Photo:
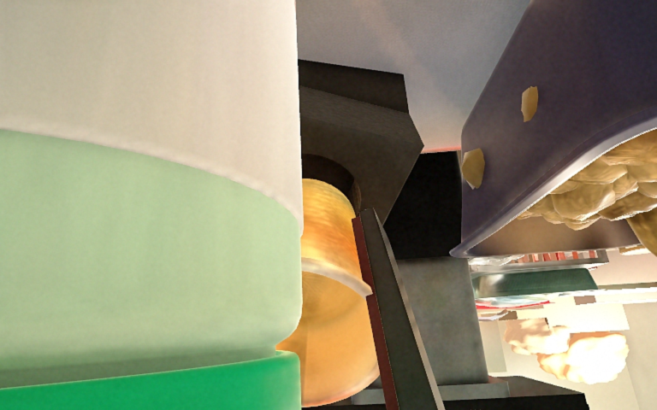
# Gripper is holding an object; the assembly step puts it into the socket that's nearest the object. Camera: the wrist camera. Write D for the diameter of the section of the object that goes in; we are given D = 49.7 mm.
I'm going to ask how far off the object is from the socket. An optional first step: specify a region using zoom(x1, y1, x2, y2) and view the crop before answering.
zoom(110, 70, 450, 410)
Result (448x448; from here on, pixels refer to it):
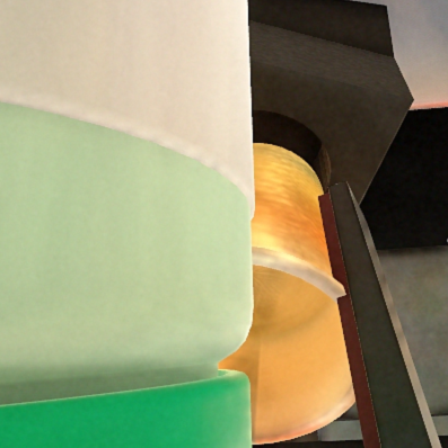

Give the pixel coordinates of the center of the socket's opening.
(253, 176)

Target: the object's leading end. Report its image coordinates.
(258, 200)

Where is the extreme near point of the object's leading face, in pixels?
(259, 141)

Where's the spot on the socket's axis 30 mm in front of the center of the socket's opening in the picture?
(253, 237)

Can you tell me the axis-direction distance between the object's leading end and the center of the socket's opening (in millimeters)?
7.3

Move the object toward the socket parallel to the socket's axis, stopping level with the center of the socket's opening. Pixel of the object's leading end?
(258, 186)

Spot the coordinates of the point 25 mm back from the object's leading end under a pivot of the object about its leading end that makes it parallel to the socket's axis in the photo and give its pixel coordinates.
(258, 253)

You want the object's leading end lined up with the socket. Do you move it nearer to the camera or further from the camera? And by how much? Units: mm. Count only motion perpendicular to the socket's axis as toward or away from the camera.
4.8 mm nearer

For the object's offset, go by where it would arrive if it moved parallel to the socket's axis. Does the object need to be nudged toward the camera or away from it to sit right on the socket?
Toward it

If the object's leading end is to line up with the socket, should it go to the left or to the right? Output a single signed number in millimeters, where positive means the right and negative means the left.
-1.8

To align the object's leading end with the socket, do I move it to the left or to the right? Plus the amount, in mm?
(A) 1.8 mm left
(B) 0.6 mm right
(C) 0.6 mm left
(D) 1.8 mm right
A

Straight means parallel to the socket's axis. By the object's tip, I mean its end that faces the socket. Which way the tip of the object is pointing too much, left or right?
It points too much to the right.

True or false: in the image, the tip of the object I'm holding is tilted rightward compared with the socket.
True

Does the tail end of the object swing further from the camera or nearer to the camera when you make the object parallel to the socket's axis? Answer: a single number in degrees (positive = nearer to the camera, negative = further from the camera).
-12

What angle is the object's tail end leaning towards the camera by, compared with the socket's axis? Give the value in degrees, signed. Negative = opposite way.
12
